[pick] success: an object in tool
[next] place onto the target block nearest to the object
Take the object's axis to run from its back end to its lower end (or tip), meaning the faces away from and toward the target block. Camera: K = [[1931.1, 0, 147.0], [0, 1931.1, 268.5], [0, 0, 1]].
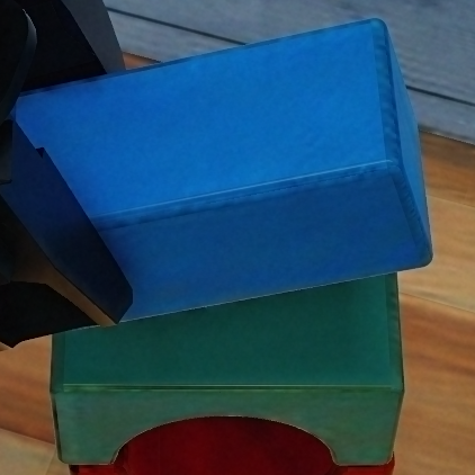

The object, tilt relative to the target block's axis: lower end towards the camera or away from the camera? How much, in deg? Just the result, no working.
Away, 1°
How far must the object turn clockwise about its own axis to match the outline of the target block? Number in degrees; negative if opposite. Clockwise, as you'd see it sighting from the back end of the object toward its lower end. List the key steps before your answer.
Across its lower end, its midline runs from (66, 261) to (426, 193)
Matched to the target block, that would run from (66, 256) to (427, 198)
So it's rolled about 2° counterclockwise
Answer: 2
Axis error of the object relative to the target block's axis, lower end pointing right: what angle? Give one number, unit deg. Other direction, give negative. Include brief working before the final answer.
Lower end at (242, 228)
20 mm back along its center line: (209, 159)
If it were straight, that would be at (246, 155)
The difference has a component of 37.2 px left
At about 6.56 px/mm, that's 37.2 / 6.56 = 5.7 mm
Its back end leans asin(5.7 / 20) = 17° that way, so its lower end points right
Answer: 17
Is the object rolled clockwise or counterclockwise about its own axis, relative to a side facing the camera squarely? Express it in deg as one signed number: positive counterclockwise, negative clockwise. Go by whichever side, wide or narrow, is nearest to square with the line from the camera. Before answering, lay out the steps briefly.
Across its lower end, its midline runs from (66, 261) to (426, 193)
Square to the camera, that would run from (75, 308) to (411, 146)
So it's rolled about 18° clockwise
Answer: -18
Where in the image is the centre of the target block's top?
(226, 314)
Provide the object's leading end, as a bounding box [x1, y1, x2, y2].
[66, 120, 436, 336]
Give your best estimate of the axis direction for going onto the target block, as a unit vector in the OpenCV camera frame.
[0.01, 0.54, 0.84]
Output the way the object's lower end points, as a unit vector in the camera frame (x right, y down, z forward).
[0.29, 0.51, 0.81]
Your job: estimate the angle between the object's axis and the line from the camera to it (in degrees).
36°
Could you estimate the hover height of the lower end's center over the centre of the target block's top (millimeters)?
26.9 mm
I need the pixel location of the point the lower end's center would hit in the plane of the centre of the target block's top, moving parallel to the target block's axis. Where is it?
(237, 314)
